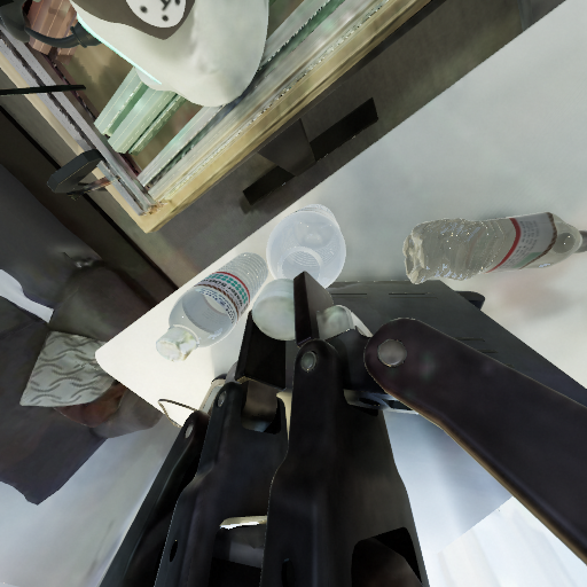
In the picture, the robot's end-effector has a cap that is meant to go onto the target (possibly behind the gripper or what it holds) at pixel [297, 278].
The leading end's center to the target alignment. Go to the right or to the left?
Right

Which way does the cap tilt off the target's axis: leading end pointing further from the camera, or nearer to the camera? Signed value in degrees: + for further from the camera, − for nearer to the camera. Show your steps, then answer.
If it were straight, the cap would be seen about 33° from end-on
It's seen about 34° from end-on
Its rear end leans 34 - 33 = 1° further from the camera, so its leading end points nearer to the camera
Answer: -1

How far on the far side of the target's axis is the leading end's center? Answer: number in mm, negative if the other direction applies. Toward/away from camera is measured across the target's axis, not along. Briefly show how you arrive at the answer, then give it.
Leading end at (285, 302), target at (297, 278)
Gap along the axis ≈ 17.3 mm
Pushed straight on, it lands at (291, 287)
Its miss has a component of 10.3 px further from the camera
Scale that way ≈ 1.54 px/mm
Offset = 10.3 / 1.54 = 6.7 mm
Answer: 6.7
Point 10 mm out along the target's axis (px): (295, 286)
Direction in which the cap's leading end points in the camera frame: [0.15, -0.48, 0.86]
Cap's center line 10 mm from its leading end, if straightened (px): (281, 313)
